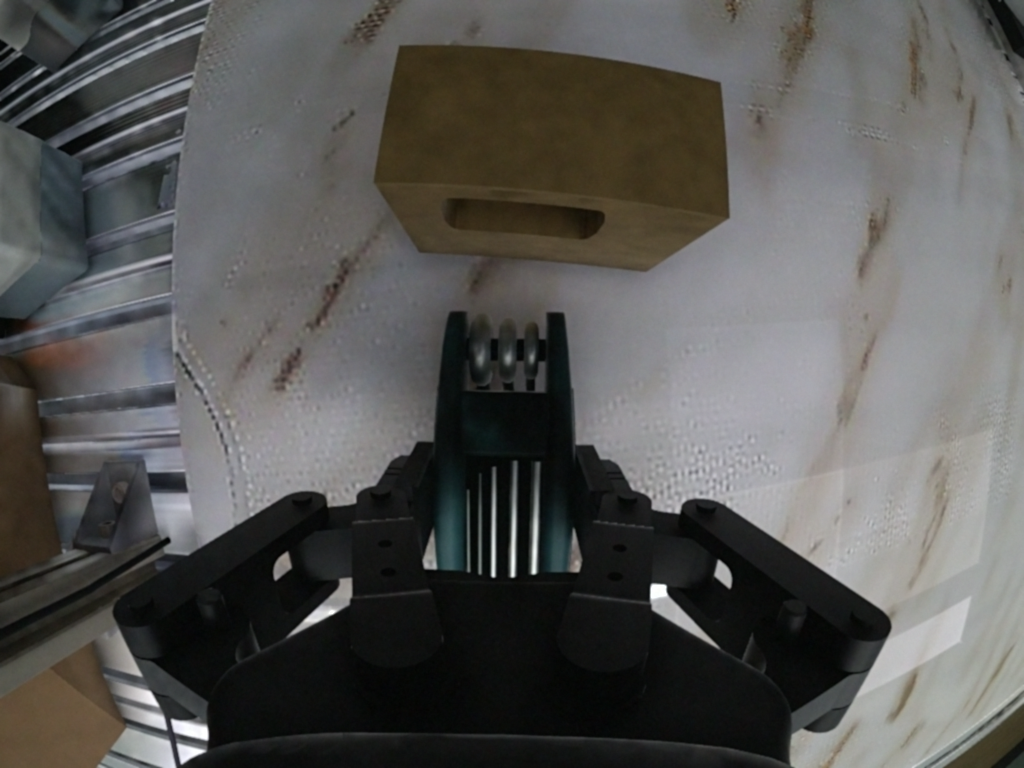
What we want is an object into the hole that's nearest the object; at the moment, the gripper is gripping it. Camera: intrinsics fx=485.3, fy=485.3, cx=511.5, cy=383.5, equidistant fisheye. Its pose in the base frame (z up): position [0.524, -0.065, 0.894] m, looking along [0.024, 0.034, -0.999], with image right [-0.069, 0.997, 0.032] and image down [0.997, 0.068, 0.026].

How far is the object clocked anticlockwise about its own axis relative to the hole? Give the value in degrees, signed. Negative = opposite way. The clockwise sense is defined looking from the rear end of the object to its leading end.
3
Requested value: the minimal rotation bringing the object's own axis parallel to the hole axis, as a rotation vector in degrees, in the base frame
[0, 0, -3]
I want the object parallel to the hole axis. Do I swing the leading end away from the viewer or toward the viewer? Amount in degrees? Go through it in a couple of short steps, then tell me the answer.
Leading end at [506, 311]
50 mm back along its center line: [504, 478]
If it were straight, that would be at [494, 477]
The difference has a component of 0.3 px away from the viewer
At about 0.72 px/mm, that's 0.3 / 0.72 = 0.4 mm
Its rear end leans asin(0.4 / 50) = 0° that way
Answer: 0°
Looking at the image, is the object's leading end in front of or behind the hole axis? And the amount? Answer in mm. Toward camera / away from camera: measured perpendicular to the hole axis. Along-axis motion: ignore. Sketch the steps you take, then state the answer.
Leading end at [506, 311], hole at [522, 219]
Gap along the axis ≈ 25.9 mm
Pushed straight in, it lands at [513, 228]
Its miss has a component of 9.3 px away from the viewer
Scale that way ≈ 1.0 px/mm
Offset = 9.3 / 1.0 = 9.3 mm
Answer: 9.3 mm behind
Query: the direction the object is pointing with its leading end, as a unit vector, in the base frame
[-1.00, -0.05, 0.01]
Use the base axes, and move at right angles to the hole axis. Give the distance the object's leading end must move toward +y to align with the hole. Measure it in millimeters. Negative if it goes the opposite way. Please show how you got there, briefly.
Move to the right ≈ 2.4 mm, along [0.01, 1.00, 0.02]
Move away from the viewer ≈ -9.3 mm, along [0.00, 0.02, -1.00]
y: 2.4 × 1.0 + -9.3 × 0.02 = 2.2 mm
Answer: 2.2
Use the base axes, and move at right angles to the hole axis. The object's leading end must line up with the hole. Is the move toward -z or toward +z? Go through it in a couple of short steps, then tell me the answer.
Move to the right ≈ 2.4 mm, along [0.01, 1.00, 0.02]
Move away from the viewer ≈ -9.3 mm, along [0.00, 0.02, -1.00]
z: 2.4 × 0.02 + -9.3 × -1.0 = 9.3 mm
Answer: +z
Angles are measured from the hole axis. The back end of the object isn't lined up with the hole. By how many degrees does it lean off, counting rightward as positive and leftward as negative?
+3°
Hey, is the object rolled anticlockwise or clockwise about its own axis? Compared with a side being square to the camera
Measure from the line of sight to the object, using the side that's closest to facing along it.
Anticlockwise
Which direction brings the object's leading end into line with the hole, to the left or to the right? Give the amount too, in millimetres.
2.4 mm right
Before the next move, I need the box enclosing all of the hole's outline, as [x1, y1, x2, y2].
[436, 196, 612, 240]
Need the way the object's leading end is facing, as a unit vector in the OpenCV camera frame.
[0.02, -1.00, -0.03]
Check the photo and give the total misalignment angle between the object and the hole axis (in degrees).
3
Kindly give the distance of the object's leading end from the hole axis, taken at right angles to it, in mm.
9.6
